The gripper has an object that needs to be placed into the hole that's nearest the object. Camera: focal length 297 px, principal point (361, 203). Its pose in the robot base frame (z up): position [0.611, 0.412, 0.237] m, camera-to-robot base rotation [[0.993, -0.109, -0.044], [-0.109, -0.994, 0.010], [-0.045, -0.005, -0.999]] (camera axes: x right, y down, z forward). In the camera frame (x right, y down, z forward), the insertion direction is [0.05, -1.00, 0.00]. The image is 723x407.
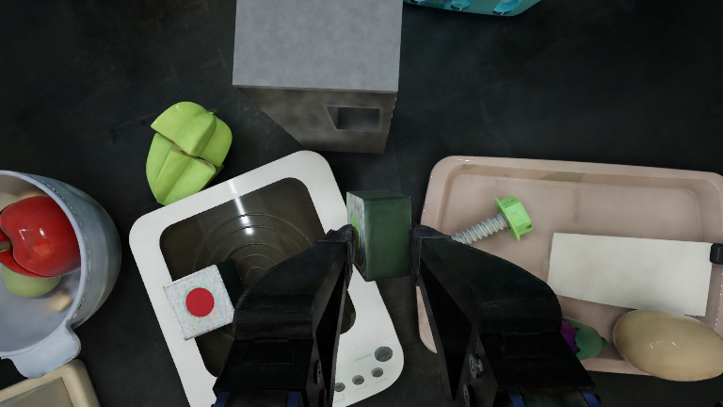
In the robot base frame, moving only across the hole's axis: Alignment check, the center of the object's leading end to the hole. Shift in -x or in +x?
-x

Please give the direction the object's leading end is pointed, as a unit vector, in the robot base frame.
[0.08, 0.98, 0.15]

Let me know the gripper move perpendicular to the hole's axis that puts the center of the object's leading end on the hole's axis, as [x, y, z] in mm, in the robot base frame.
[-11.4, 1.9, 0.2]

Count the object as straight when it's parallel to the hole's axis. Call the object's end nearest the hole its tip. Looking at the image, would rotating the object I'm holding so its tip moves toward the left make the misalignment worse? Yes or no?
Yes

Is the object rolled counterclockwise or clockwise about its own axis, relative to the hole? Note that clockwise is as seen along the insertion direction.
Clockwise

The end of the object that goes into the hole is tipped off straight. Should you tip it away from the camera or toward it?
away

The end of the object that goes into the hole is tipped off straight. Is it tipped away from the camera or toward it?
toward

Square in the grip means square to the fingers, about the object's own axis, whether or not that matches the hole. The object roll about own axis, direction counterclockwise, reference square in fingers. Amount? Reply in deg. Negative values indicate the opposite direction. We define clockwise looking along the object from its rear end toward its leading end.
-15
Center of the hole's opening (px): (355, 120)
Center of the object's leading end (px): (375, 193)
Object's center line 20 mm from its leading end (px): (376, 233)
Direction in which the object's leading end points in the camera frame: [-0.03, -0.99, -0.15]
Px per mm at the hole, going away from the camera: 0.6
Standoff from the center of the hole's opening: 0.035 m
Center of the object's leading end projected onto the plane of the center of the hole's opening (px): (379, 121)
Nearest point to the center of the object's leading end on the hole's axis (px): (351, 192)
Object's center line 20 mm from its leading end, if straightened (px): (373, 234)
